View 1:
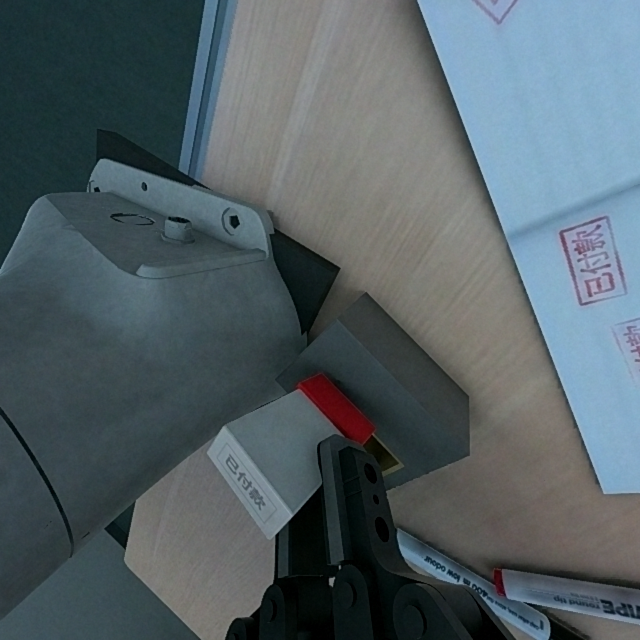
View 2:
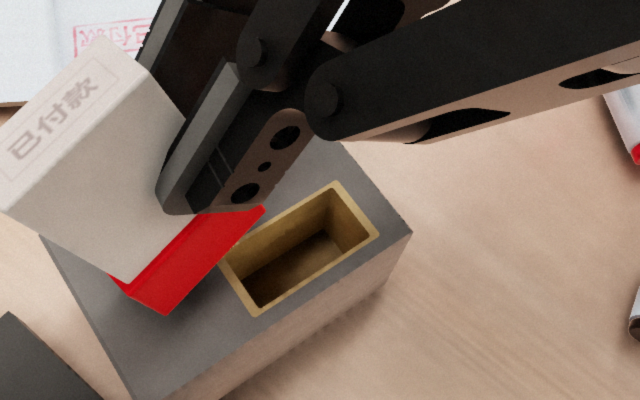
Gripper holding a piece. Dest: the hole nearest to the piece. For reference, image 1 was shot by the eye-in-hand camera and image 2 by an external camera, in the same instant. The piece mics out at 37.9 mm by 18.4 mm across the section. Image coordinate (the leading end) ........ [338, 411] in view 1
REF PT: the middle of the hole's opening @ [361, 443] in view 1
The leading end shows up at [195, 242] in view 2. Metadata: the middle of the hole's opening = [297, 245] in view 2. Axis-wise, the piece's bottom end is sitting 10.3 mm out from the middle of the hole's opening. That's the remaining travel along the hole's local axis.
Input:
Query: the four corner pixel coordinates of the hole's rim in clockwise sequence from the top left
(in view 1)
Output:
[326, 424], [348, 409], [399, 463], [374, 475]

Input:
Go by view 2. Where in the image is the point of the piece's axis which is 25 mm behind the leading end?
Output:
[155, 207]

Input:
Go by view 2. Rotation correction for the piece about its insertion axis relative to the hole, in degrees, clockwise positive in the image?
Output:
+10.7

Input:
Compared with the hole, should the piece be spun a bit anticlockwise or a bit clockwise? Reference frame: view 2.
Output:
clockwise

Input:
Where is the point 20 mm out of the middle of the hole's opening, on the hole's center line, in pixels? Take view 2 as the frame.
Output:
[301, 217]

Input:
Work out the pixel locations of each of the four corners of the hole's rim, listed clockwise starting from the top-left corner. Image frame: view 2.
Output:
[221, 254], [332, 186], [371, 236], [259, 309]

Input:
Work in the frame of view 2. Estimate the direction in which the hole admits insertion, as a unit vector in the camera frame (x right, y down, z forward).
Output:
[-0.08, 0.43, 0.90]

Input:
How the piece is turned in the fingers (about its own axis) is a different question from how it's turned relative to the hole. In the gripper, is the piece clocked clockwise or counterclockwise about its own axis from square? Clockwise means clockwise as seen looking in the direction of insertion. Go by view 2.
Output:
Counterclockwise

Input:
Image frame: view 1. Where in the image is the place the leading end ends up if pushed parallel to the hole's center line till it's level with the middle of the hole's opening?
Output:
[345, 399]

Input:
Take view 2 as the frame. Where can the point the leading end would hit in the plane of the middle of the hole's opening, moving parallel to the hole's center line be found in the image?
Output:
[199, 255]

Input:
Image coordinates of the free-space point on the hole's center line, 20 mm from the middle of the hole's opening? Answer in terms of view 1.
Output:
[349, 471]

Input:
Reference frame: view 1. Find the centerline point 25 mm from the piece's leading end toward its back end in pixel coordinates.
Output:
[312, 430]

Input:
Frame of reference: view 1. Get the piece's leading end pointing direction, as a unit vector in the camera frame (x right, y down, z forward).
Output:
[0.49, -0.07, 0.87]

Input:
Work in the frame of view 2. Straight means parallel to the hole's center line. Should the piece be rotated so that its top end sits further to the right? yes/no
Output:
yes

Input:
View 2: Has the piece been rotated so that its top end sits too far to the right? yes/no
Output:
no

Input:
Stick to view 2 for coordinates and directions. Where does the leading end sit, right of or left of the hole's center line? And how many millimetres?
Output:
27.9 mm left

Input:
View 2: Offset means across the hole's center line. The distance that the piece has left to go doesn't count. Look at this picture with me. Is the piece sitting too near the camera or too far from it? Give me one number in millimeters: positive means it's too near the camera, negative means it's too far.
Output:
+1.1 mm

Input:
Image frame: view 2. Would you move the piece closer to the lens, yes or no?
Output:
No
